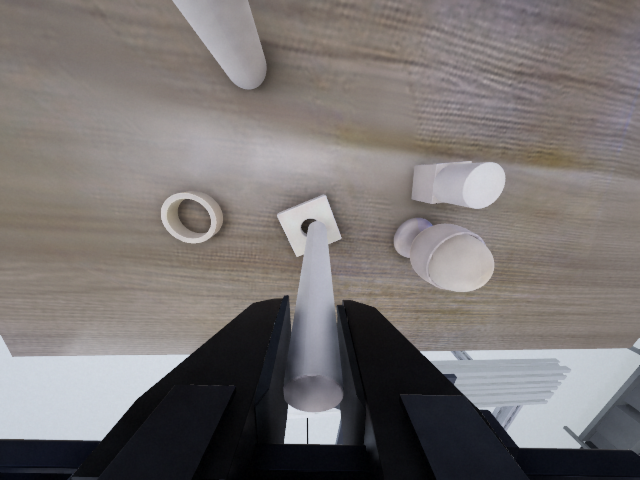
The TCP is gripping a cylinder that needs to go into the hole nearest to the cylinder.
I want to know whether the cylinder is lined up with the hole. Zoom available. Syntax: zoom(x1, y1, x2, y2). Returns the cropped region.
zoom(260, 170, 360, 270)
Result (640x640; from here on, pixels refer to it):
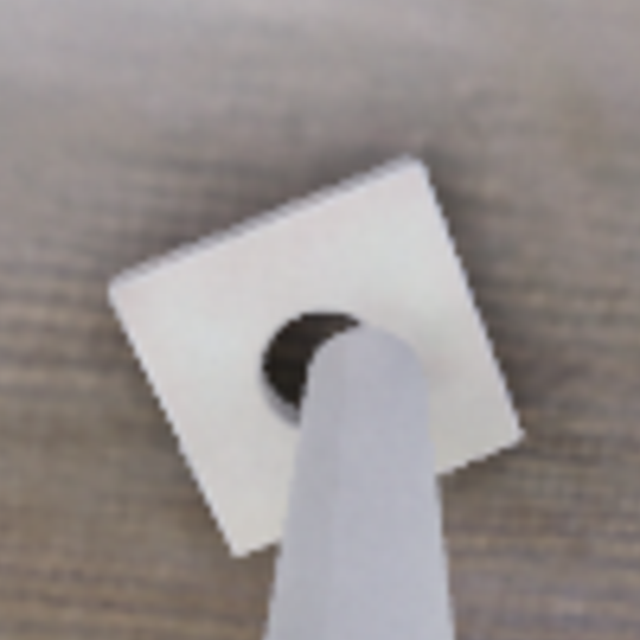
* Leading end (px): (366, 383)
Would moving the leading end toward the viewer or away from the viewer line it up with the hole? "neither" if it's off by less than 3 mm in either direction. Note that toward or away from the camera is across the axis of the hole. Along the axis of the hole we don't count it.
neither
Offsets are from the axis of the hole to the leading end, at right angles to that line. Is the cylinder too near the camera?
Yes
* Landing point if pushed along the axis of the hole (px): (355, 348)
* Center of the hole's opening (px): (323, 372)
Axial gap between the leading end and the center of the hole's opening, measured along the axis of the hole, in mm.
Unclear from this far: about 3 to 21 mm. A closer look would settle it.
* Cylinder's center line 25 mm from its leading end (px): (361, 463)
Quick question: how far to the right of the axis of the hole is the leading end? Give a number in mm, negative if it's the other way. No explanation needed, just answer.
+5.1
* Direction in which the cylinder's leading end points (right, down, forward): [0.01, -0.39, 0.92]
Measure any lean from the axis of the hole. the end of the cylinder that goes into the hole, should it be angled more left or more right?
left
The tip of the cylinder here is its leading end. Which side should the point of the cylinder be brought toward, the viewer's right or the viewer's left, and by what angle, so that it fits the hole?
The viewer's left, 7°
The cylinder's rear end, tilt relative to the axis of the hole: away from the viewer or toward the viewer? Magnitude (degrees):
2° away
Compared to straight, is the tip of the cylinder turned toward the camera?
Yes
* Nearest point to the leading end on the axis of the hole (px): (332, 409)
